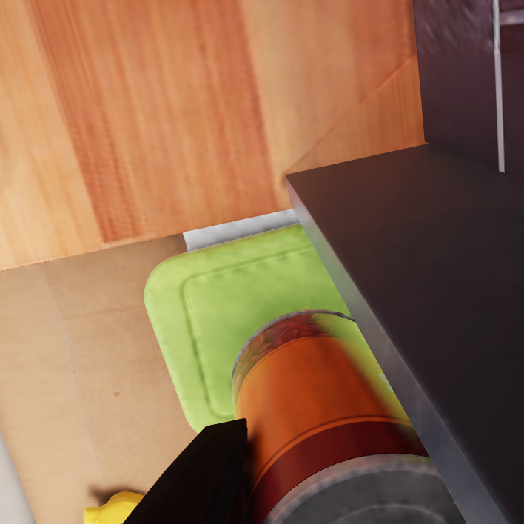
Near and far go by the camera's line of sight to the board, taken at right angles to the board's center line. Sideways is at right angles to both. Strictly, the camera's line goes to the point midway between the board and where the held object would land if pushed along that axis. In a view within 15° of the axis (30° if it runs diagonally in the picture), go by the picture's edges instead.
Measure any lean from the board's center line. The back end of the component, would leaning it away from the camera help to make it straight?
Yes

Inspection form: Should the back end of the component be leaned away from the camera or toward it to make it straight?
The back end should be leaned 3.4° away from the camera.

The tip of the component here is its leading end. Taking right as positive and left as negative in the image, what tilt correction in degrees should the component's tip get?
2.2°

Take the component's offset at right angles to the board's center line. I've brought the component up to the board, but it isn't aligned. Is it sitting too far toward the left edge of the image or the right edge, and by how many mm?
The left edge, 19.1 mm

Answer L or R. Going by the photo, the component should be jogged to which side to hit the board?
R
